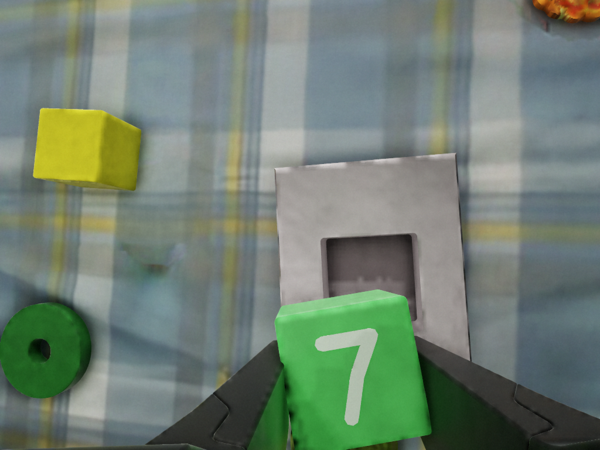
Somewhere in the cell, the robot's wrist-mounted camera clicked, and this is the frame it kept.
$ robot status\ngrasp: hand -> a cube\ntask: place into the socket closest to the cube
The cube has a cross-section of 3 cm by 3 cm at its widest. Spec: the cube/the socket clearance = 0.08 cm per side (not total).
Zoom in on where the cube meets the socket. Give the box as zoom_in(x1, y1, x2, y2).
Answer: zoom_in(180, 130, 500, 450)
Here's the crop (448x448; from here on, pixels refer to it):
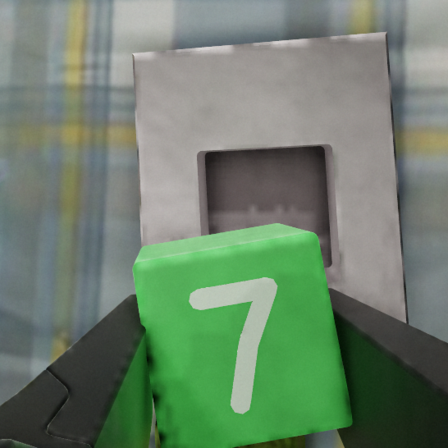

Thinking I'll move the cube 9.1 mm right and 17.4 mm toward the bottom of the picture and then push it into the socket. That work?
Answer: Not yet. That move goes the wrong way. Tilt the cube's tail end 10° left and 3° toward the bottom of the picture, pivoting on its leading end. Twist it 7° clockwise, as seen from its tail end. Move the cube 9.1 mm right and 17.4 mm toward the top of the picture. Then push it straight in.

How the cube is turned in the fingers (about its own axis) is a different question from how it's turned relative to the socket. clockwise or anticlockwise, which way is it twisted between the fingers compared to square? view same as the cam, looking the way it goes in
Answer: anticlockwise

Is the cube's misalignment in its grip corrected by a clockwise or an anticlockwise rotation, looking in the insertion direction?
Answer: Clockwise

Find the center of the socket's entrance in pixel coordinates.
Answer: (267, 214)

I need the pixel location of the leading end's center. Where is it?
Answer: (223, 306)

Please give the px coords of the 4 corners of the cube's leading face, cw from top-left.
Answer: (139, 246), (280, 221), (308, 368), (163, 394)

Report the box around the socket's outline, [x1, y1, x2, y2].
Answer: [196, 143, 341, 284]

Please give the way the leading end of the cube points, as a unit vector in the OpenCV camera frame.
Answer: [0.00, 0.10, 0.99]

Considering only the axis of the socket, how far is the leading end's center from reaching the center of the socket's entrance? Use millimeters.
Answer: Hard to tell when looking along the axis: probably 8 to 23 mm. A look from the side would settle it.

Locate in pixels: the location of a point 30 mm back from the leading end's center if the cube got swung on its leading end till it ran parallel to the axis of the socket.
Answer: (208, 355)

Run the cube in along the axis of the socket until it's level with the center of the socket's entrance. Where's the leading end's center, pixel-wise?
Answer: (228, 288)

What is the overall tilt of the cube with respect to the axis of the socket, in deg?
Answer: 10°
